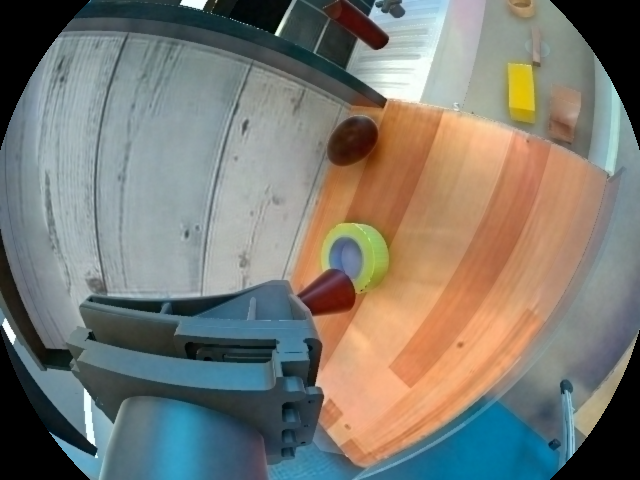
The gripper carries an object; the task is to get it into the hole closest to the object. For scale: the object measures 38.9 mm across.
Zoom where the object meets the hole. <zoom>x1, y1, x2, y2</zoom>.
<zoom>210, 180, 410, 380</zoom>
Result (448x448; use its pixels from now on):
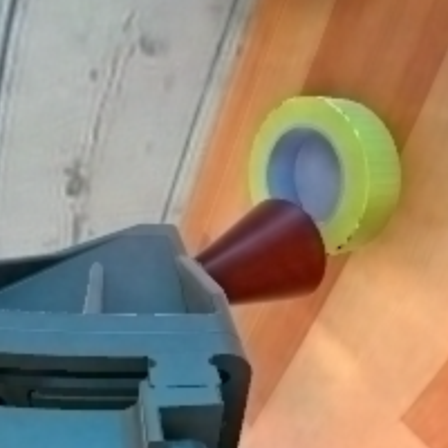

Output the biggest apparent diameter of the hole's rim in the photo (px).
102 px

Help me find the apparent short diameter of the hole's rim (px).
74 px

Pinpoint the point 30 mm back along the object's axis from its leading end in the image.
(225,274)

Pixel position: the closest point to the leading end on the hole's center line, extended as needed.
(271,179)

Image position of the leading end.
(284,249)

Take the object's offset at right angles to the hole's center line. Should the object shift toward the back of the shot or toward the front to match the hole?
Toward the back

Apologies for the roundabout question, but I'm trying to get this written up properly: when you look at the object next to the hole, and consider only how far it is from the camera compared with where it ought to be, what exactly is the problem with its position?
It's too close to the camera

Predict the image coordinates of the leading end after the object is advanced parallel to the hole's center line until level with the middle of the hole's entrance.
(314,243)

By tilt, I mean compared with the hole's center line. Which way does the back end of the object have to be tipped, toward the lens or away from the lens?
Away from the lens

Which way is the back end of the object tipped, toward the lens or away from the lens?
Toward the lens

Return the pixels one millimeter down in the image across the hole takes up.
2.5

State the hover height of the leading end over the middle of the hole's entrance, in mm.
16.6 mm

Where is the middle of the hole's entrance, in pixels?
(301,177)

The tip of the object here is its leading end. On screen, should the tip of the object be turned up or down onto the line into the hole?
down

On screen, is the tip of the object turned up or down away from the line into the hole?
up
